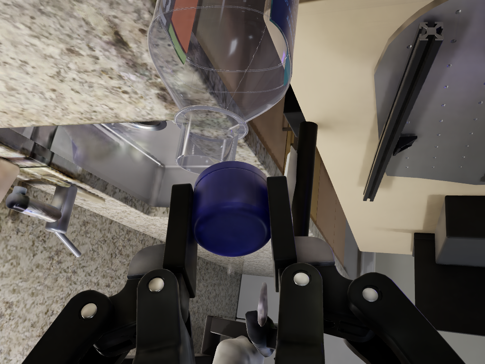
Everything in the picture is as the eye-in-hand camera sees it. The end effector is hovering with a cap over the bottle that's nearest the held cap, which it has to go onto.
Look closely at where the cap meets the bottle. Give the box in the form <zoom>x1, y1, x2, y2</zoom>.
<zoom>120, 90, 340, 310</zoom>
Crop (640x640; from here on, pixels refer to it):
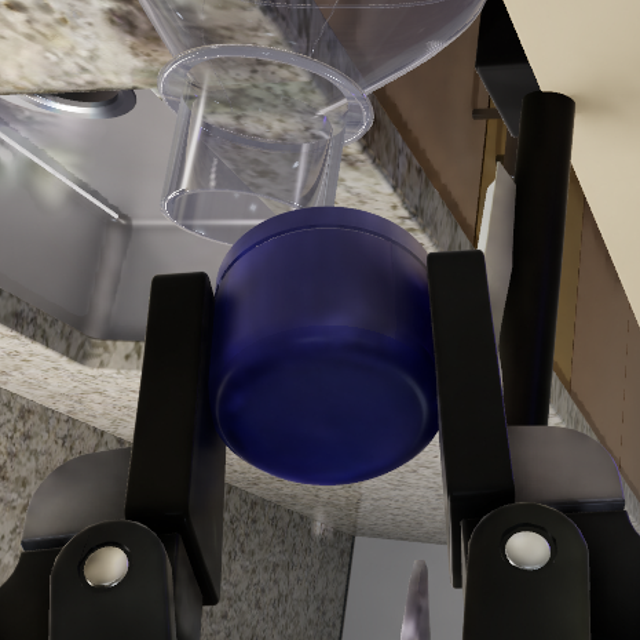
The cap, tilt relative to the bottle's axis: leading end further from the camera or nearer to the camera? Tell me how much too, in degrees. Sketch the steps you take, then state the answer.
If it were straight, the cap would be seen about 73° from end-on
It's seen about 42° from end-on
Its tail end leans 73 - 42 = 31° nearer to the camera, so its leading end points further from the camera
Answer: 31° further
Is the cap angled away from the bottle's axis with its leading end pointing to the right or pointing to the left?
Left
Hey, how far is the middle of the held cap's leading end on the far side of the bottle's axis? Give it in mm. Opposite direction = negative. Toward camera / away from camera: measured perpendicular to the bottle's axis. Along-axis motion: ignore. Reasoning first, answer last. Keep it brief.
Leading end at (327, 292), bottle at (244, 220)
Gap along the axis ≈ 11.1 mm
Pushed straight on, it lands at (338, 217)
Its miss has a component of 18.1 px nearer to the camera
Scale that way ≈ 2.4 px/mm
Offset = 18.1 / 2.4 = 7.5 mm
Answer: -7.5
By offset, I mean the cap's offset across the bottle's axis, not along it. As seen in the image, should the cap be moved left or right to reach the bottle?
Left
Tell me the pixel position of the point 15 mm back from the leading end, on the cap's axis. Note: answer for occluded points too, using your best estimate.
(327, 371)
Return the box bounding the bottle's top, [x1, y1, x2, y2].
[159, 186, 330, 251]
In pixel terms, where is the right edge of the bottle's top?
(330, 234)
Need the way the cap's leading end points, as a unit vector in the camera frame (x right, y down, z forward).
[-0.02, -0.66, 0.75]
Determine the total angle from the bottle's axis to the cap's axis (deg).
32
